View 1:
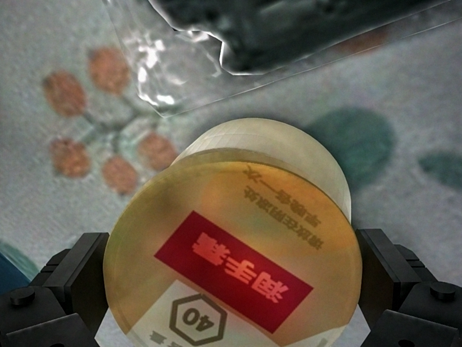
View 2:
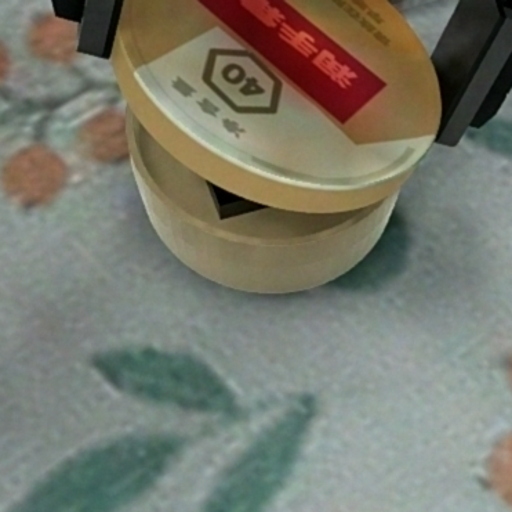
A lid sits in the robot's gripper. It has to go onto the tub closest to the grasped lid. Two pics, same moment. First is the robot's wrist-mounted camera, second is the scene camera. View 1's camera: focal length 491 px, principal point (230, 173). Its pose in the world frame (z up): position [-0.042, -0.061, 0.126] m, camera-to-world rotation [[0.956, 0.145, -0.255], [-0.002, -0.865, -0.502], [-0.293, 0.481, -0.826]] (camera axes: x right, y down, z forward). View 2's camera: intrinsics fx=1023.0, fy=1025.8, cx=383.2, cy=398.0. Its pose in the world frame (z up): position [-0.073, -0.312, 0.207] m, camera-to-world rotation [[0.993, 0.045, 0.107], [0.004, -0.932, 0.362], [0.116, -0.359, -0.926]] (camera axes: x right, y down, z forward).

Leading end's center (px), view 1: (232, 265)
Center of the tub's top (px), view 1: (242, 241)
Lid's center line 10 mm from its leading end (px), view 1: (232, 284)
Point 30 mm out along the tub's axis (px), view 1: (212, 305)
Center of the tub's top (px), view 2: (271, 119)
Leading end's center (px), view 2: (275, 82)
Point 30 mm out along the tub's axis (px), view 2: (273, 32)
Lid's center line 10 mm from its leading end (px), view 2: (289, 49)
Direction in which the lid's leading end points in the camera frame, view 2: [-0.39, 0.48, 0.79]
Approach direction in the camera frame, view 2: [-0.12, 0.36, 0.93]
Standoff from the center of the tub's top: 13.2 mm
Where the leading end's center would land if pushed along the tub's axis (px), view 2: (274, 117)
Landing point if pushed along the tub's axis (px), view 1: (244, 240)
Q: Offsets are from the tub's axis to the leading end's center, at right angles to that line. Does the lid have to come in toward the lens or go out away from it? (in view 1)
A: out
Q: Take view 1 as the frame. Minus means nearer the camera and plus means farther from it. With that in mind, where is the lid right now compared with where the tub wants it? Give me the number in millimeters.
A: -0.8 mm
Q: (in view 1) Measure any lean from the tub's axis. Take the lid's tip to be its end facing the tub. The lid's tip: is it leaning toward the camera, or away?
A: away
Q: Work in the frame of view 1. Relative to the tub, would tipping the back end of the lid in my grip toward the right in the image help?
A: No
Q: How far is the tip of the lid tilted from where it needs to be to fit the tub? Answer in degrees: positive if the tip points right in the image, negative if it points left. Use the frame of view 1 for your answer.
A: -13°
